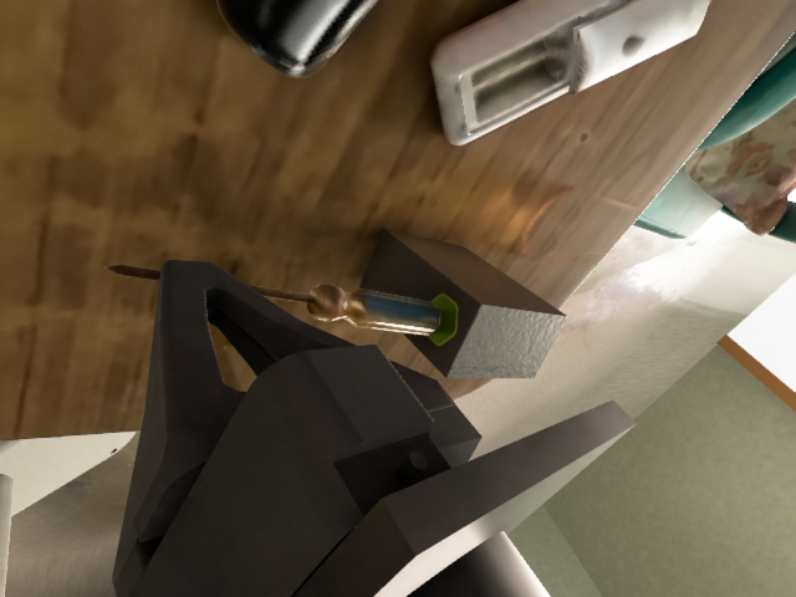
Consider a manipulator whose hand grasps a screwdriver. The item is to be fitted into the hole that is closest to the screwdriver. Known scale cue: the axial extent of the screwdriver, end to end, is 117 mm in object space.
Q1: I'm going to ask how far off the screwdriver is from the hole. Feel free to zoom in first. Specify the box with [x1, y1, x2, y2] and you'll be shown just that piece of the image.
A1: [310, 250, 460, 400]
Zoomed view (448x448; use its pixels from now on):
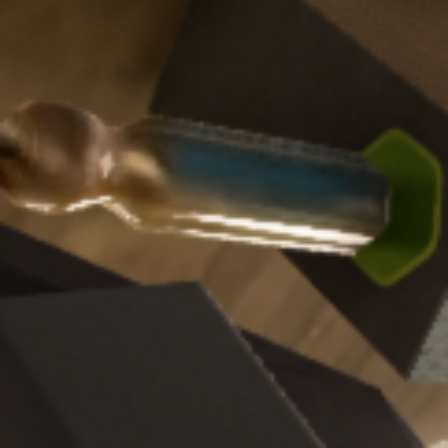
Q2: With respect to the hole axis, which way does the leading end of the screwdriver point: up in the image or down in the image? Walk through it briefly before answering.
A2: Leading end at (369, 206)
50 mm back along its center line: (57, 158)
If it were straight, that would be at (47, 173)
The difference has a component of 15.7 px up in the image
At about 8.79 px/mm, that's 15.7 / 8.79 = 1.8 mm
Its back end leans asin(1.8 / 50) = 2° that way, so its leading end points down in the image
Answer: down
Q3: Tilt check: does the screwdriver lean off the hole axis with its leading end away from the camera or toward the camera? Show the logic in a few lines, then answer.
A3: Leading end at (369, 206)
50 mm back along its center line: (57, 158)
If it were straight, that would be at (47, 173)
The difference has a component of 7.5 px toward the camera
At about 4.46 px/mm, that's 7.5 / 4.46 = 1.7 mm
Its back end leans asin(1.7 / 50) = 2° that way, so its leading end points away from the camera
Answer: away
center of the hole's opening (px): (389, 206)
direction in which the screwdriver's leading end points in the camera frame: [0.75, 0.14, 0.64]
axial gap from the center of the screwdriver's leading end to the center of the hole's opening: 2.2 mm
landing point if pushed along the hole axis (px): (381, 207)
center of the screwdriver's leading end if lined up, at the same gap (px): (377, 205)
